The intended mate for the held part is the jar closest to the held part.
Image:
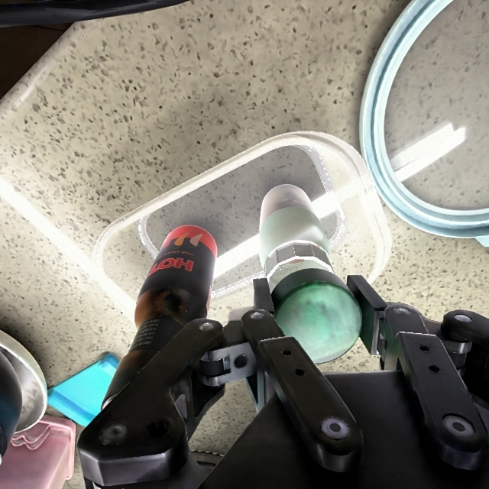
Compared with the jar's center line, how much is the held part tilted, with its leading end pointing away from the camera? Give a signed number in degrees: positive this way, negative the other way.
11
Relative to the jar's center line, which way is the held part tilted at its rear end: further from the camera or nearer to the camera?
Nearer
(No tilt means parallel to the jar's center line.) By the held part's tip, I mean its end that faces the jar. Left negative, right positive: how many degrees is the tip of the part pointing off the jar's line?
-5°
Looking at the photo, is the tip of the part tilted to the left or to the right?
To the left.
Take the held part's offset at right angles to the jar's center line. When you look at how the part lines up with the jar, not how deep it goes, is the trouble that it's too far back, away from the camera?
Yes
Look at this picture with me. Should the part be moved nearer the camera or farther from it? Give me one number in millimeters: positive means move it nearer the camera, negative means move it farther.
+7.3 mm
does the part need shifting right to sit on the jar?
no
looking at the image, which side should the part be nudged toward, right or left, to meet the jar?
left
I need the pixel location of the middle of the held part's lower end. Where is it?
(309, 307)
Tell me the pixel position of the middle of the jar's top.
(300, 286)
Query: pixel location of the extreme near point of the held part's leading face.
(300, 268)
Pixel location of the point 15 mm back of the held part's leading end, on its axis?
(316, 323)
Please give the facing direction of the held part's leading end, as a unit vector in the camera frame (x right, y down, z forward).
[-0.01, -0.29, 0.96]
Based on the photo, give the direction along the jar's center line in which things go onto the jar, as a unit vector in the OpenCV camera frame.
[0.03, -0.49, 0.87]
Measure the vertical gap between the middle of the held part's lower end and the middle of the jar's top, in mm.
8.2 mm
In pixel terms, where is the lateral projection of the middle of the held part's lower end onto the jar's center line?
(302, 296)
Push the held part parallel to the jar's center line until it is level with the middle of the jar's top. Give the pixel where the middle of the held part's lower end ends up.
(307, 297)
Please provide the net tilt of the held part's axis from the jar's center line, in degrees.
12°
